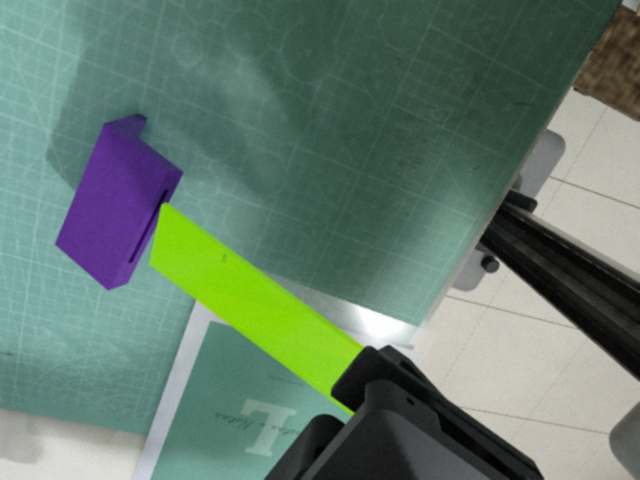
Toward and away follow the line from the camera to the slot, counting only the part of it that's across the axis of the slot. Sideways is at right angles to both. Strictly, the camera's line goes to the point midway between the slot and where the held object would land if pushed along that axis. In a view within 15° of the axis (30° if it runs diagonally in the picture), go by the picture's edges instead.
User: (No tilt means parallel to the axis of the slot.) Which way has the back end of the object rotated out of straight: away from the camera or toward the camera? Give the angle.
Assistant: Away from the camera, 4°

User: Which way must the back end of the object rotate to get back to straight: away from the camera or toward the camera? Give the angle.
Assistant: Toward the camera, 4°

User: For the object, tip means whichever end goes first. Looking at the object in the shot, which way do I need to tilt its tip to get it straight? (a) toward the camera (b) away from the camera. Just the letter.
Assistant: b

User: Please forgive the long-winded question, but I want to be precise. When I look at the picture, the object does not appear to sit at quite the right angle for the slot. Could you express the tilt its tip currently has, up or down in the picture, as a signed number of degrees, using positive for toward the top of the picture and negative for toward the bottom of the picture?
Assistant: -3°

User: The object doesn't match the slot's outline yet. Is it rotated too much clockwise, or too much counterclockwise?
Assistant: It's rotated too much counterclockwise.

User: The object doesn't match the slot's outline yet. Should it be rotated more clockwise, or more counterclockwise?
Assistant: It should be rotated more clockwise.

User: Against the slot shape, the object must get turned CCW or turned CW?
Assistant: CW

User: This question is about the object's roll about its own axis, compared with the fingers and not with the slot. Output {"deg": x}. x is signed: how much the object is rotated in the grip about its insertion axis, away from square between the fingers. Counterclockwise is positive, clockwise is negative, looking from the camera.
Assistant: {"deg": 27}

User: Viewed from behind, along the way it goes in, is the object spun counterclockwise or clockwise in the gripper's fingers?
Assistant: counterclockwise
